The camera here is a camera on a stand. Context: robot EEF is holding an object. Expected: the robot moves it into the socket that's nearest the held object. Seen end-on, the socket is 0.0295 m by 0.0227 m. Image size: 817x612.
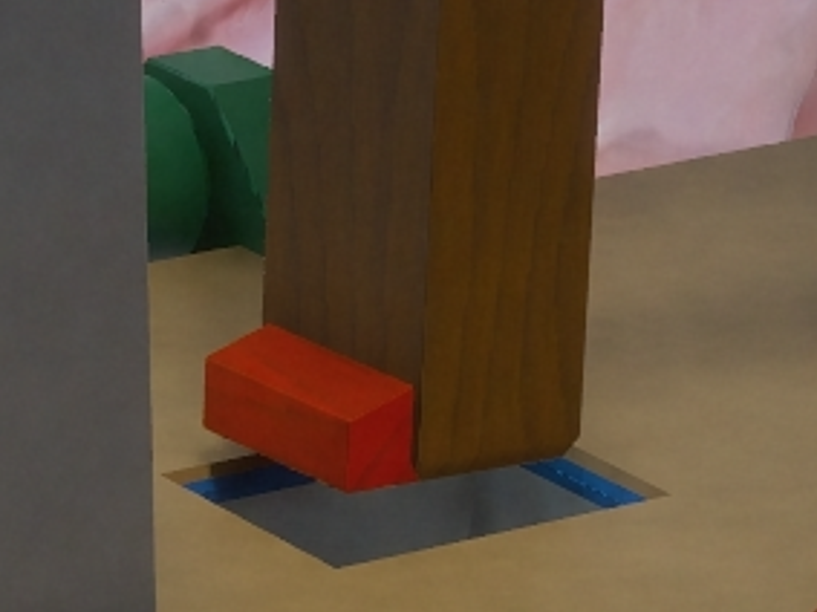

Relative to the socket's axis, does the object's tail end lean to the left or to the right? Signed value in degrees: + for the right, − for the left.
+1.2

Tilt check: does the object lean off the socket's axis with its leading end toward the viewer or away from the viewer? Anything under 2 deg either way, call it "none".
Toward

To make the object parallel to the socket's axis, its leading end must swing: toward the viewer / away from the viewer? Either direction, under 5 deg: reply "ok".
ok

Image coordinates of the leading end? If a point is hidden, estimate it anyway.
[385, 443]

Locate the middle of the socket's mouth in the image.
[415, 484]

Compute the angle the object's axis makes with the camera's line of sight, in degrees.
73.2 deg

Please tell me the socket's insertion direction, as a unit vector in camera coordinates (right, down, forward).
[-0.01, 0.93, 0.36]

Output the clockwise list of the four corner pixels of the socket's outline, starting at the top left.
[164, 474], [488, 406], [667, 494], [337, 567]

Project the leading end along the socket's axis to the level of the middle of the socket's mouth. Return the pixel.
[384, 474]

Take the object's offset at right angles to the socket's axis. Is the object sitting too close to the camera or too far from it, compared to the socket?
Too far

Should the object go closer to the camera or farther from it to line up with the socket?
Closer

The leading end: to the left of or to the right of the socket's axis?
Left

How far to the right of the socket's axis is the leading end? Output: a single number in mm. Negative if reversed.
-2

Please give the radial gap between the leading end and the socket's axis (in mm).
3 mm
